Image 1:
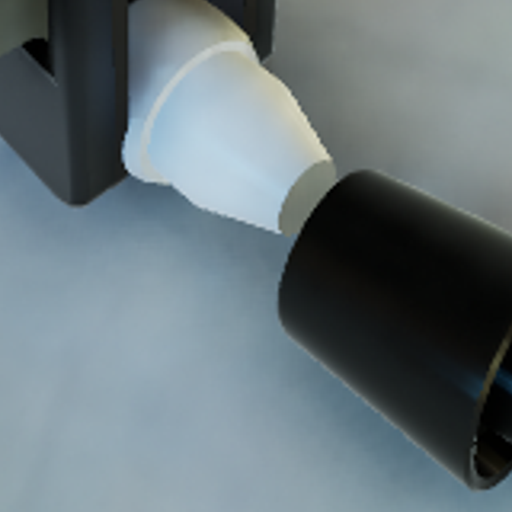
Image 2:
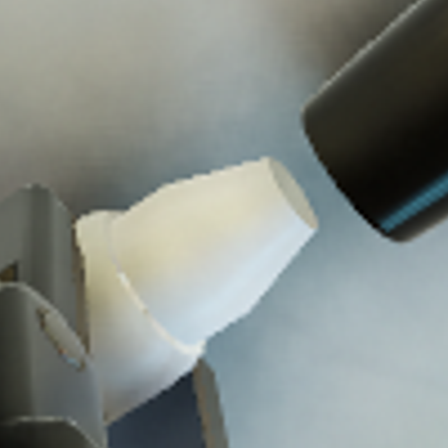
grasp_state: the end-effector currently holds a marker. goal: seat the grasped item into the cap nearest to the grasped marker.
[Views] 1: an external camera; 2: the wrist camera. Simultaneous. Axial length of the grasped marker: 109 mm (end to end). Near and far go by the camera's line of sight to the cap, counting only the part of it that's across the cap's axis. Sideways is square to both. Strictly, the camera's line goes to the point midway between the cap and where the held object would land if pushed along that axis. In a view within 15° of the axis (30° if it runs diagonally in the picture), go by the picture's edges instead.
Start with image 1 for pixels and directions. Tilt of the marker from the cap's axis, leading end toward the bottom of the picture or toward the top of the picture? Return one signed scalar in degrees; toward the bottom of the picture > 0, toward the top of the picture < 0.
+6
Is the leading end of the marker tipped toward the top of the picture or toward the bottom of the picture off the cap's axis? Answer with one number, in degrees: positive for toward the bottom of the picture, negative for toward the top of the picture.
+6
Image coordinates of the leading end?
[307, 197]
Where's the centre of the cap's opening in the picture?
[333, 250]
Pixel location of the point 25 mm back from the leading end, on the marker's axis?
[151, 70]
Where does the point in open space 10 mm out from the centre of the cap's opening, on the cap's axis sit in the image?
[256, 201]
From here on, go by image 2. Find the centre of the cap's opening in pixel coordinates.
[355, 174]
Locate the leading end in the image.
[292, 193]
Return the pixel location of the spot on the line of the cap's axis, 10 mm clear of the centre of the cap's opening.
[274, 234]
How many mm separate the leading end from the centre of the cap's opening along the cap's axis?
5 mm
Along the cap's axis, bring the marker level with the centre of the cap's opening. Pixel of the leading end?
[337, 159]
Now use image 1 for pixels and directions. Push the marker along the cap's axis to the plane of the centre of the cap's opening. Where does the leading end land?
[349, 223]
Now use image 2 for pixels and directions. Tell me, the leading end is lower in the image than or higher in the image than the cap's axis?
higher
